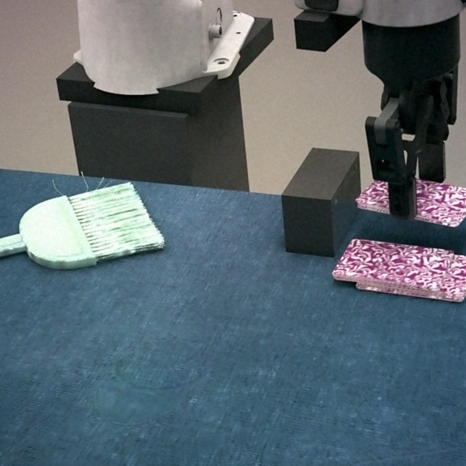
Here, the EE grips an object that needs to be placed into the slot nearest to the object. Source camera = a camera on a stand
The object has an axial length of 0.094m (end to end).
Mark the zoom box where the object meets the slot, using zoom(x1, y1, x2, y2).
zoom(276, 90, 466, 280)
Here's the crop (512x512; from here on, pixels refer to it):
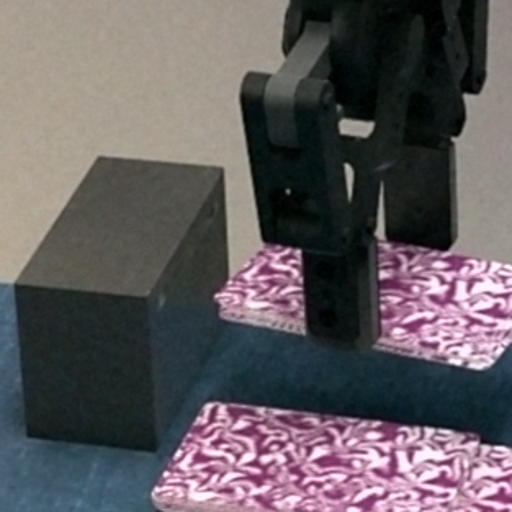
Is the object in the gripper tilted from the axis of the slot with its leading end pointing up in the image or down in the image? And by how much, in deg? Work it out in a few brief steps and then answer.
Leading end at (246, 265)
50 mm back along its center line: (395, 295)
If it were straight, that would be at (402, 280)
The difference has a component of 14.7 px down in the image
At about 3.25 px/mm, that's 14.7 / 3.25 = 4.5 mm
Its back end leans asin(4.5 / 50) = 5° that way, so its leading end points up in the image
Answer: 5° up
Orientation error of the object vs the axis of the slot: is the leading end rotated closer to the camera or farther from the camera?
farther
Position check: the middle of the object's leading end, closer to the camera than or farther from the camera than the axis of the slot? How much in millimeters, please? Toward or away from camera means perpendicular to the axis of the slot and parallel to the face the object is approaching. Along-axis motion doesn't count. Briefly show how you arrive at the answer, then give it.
Leading end at (246, 265), slot at (188, 253)
Gap along the axis ≈ 18.8 mm
Pushed straight in, it lands at (189, 259)
Its miss has a component of 1.5 px farther from the camera
Scale that way ≈ 0.86 px/mm
Offset = 1.5 / 0.86 = 1.7 mm
Answer: 1.7 mm farther
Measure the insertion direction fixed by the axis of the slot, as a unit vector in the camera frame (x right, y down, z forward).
[-0.93, -0.11, 0.35]
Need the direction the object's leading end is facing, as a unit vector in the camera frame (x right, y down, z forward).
[-0.88, -0.20, 0.44]
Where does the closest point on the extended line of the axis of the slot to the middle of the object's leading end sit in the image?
(245, 259)
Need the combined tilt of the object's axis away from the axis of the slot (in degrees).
8
